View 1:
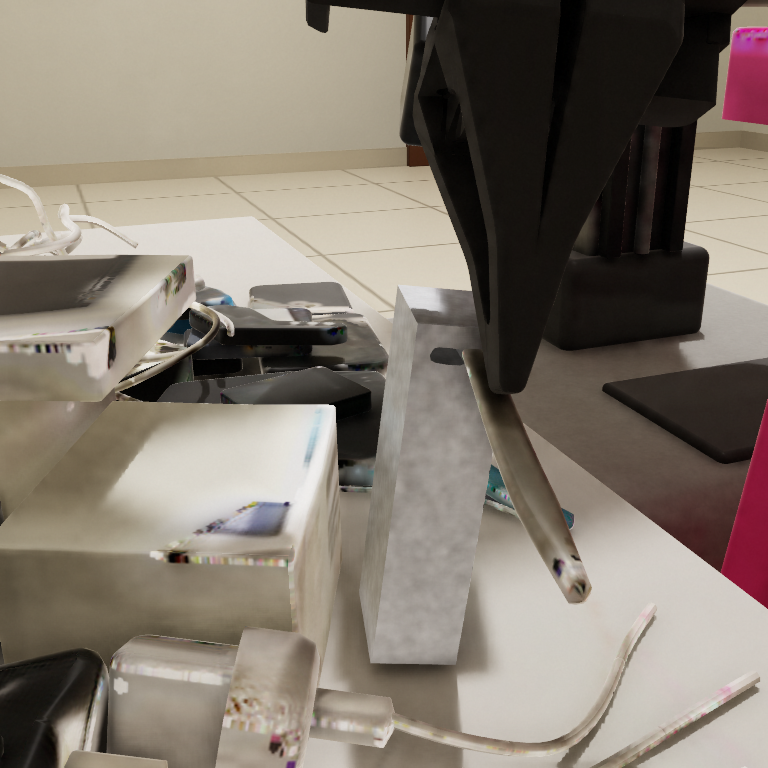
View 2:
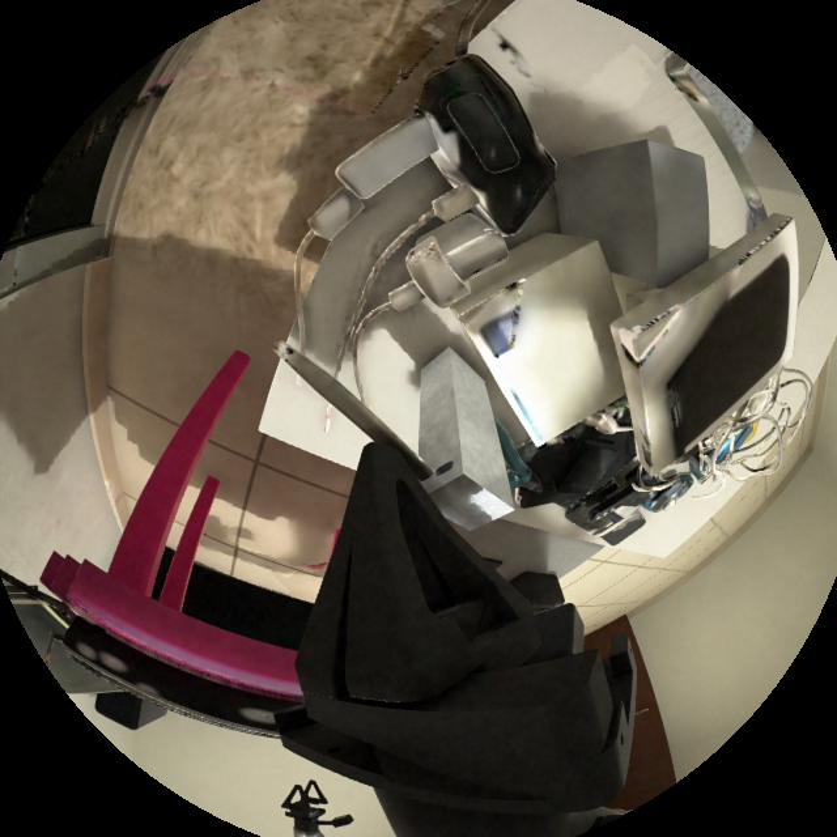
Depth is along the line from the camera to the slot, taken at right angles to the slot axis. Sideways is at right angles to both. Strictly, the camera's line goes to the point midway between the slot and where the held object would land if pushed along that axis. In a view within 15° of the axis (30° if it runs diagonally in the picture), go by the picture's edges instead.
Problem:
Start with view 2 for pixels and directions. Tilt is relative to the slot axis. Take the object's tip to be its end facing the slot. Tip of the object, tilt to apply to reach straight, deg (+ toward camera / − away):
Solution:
-14°
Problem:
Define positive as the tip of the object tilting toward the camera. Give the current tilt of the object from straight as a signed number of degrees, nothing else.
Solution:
14
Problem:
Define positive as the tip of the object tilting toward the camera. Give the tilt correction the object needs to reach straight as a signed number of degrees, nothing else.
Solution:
-14
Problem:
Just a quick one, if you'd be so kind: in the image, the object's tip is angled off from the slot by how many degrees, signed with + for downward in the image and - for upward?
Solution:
+6°
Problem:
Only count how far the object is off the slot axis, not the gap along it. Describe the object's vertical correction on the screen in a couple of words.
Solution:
Move it up
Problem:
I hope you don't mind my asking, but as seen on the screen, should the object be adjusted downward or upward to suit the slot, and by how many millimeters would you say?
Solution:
Upward, 6.3 mm
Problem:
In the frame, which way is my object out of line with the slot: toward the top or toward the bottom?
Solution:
bottom
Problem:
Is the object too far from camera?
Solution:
Yes
